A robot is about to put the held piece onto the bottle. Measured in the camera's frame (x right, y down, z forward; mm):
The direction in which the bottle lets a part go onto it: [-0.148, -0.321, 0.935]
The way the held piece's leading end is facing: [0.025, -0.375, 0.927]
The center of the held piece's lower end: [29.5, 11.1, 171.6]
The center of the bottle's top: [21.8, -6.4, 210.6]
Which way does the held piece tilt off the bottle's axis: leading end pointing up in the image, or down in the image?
Up
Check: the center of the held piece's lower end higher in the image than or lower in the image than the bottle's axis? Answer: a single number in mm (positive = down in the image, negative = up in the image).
4
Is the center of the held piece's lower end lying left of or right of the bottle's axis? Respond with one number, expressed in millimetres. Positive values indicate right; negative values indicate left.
1
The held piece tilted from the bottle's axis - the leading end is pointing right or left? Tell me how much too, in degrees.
10 degrees right
